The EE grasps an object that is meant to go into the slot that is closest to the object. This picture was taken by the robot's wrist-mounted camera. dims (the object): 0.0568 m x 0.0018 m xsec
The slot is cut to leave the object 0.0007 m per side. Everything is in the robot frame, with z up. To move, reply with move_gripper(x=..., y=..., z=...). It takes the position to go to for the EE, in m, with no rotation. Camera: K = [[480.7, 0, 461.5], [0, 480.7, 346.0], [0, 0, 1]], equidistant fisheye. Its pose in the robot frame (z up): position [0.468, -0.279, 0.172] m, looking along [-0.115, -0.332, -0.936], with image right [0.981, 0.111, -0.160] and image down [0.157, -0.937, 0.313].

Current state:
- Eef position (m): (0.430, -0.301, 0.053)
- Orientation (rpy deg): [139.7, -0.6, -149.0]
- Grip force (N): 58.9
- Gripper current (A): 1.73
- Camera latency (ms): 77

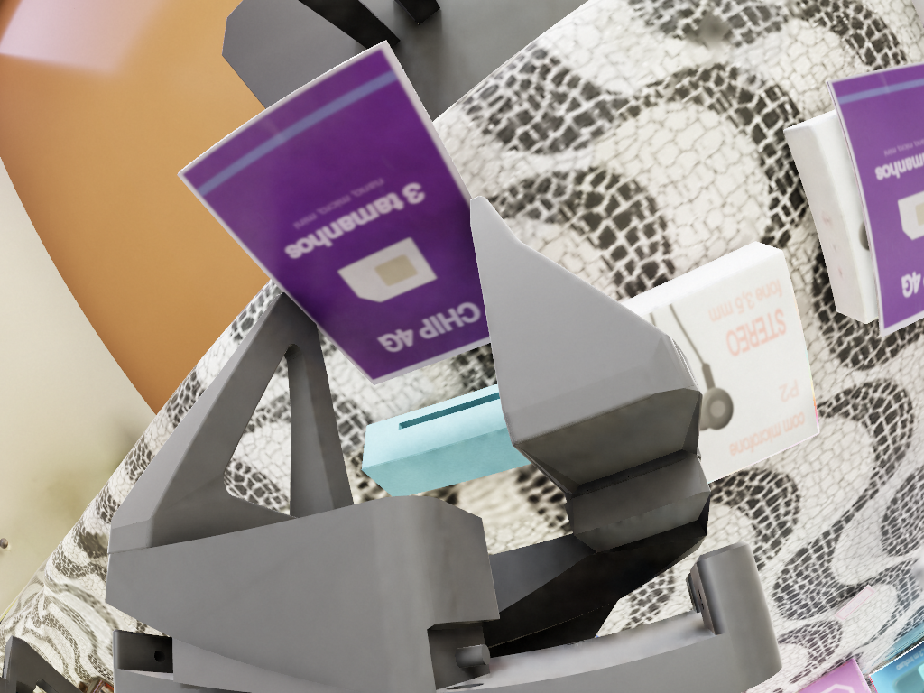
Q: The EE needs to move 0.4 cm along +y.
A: move_gripper(x=0.430, y=-0.297, z=0.053)

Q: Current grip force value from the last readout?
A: 58.9 N

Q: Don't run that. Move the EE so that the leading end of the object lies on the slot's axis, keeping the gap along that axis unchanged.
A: move_gripper(x=0.426, y=-0.303, z=0.052)
